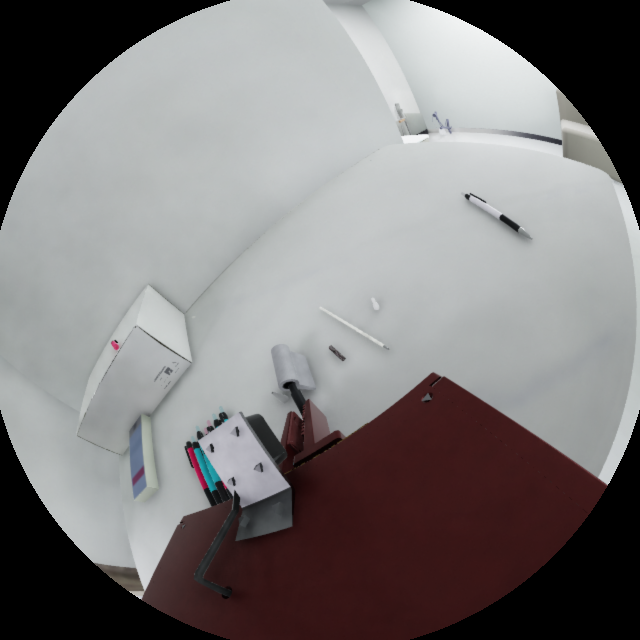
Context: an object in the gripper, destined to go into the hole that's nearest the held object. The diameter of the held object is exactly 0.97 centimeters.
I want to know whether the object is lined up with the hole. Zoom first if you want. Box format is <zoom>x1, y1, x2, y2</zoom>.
<zoom>240, 340, 340, 440</zoom>
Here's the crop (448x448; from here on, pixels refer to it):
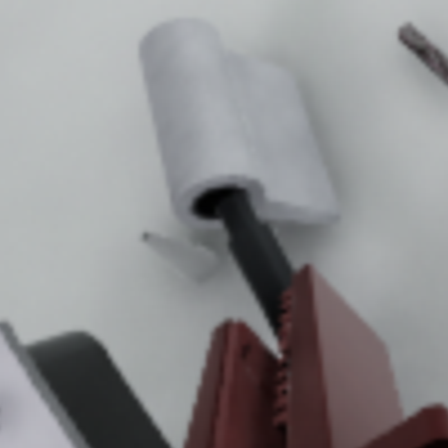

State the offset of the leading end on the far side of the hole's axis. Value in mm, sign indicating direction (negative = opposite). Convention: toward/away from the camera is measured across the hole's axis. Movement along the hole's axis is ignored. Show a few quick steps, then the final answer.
Leading end at (232, 204), hole at (220, 202)
Gap along the axis ≈ 1.3 mm
Pushed straight in, it lands at (230, 199)
Its miss has a component of 0.7 px towards the camera
Scale that way ≈ 2.71 px/mm
Offset = 0.7 / 2.71 = 0.3 mm
So: -0.3

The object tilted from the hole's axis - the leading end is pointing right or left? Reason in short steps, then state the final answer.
Leading end at (232, 204)
20 mm back along its center line: (274, 283)
If it were straight, that would be at (256, 290)
The difference has a component of 19.8 px right
At about 5.34 px/mm, that's 19.8 / 5.34 = 3.7 mm
Its rear end leans asin(3.7 / 20) = 11° that way, so its leading end points left
So: left

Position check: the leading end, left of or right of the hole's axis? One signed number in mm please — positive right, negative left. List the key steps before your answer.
Leading end at (232, 204), hole at (220, 202)
Gap along the axis ≈ 1.3 mm
Pushed straight in, it lands at (230, 199)
Its miss has a component of 11.1 px right
Scale that way ≈ 5.01 px/mm
Offset = 11.1 / 5.01 = 2.2 mm
So: 2.2

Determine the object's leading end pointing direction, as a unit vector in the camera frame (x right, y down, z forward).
[-0.47, -0.57, 0.67]

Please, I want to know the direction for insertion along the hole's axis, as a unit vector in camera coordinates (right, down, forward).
[-0.30, -0.63, 0.72]

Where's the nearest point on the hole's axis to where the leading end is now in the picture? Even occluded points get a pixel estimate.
(221, 208)
